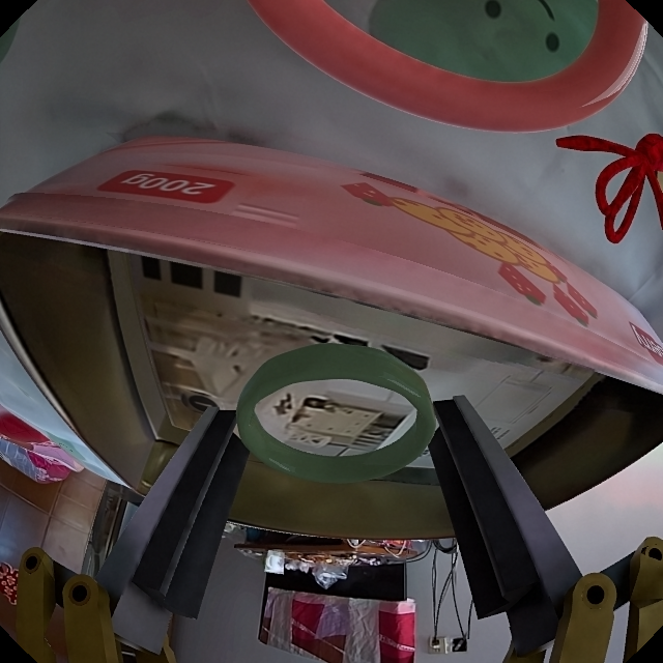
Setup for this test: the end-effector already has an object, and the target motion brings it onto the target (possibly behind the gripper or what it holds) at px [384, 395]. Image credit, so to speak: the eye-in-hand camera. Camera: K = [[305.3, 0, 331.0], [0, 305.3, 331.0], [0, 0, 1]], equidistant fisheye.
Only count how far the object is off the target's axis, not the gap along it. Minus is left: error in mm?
-18.3 mm

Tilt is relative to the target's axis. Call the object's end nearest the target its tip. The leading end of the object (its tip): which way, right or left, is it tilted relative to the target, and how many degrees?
Left, 2°

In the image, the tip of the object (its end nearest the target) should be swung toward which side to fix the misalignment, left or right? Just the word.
right

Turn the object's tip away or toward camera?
toward
